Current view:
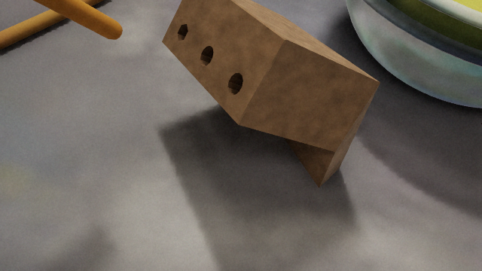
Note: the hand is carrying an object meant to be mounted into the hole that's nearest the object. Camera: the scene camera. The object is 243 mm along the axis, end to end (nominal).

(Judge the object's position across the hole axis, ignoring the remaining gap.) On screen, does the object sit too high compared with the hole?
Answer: No
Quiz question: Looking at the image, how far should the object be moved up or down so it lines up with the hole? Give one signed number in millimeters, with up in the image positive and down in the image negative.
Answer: +3.2 mm
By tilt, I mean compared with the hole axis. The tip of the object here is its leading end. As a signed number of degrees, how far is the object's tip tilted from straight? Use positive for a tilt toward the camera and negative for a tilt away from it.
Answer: -15.4°
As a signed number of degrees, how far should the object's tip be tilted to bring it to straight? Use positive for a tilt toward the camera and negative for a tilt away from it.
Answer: +15.4°
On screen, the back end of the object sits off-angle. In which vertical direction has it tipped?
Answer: Up
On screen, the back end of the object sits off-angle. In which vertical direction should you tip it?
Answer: Down
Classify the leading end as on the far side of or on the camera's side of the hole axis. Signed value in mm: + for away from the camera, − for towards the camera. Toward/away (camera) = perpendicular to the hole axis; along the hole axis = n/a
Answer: 3.5
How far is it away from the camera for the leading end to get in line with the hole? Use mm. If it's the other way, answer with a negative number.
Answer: -3.5
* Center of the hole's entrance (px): (206, 55)
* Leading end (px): (116, 32)
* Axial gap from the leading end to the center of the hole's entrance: 34.8 mm
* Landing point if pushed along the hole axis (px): (199, 62)
